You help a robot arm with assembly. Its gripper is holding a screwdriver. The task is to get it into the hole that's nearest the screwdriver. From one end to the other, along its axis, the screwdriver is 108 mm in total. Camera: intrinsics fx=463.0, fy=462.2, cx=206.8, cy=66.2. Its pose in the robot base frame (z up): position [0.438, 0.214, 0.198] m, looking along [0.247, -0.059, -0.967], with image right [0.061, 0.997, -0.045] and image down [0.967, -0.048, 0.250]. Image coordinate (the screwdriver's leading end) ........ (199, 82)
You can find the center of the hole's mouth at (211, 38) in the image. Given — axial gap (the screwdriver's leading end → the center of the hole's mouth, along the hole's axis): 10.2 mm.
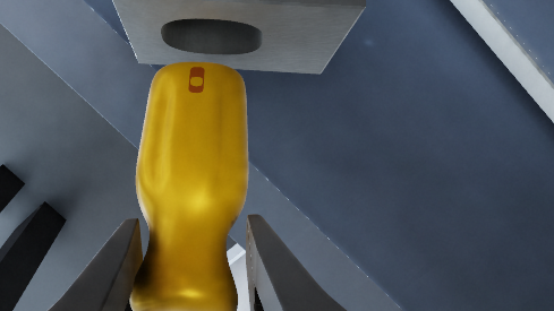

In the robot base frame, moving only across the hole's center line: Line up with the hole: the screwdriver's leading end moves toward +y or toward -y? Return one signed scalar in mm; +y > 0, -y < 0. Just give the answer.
4

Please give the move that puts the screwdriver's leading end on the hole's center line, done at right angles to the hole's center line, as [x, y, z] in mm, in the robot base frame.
[-4.9, 3.6, 7.6]

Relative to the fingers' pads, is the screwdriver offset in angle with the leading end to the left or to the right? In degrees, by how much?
right, 4.4 degrees

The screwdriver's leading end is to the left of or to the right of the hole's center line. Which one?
left

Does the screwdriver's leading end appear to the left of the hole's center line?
yes

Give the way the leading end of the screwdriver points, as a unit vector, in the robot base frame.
[-0.54, 0.04, -0.84]

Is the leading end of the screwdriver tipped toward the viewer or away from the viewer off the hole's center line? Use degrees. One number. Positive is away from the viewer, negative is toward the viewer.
22.9

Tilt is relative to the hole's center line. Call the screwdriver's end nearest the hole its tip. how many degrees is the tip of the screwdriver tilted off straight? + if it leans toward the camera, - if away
-22.9°

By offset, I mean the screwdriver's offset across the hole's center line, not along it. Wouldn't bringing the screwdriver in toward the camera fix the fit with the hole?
Yes

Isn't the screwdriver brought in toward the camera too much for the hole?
No
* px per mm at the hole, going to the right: 3.6
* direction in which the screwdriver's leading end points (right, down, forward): [0.04, -0.73, 0.68]
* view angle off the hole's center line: 66.5 degrees
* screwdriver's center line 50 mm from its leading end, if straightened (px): (184, 269)
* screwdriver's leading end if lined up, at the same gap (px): (209, 72)
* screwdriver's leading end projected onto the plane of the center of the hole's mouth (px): (201, 50)
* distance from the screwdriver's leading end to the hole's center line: 10 mm
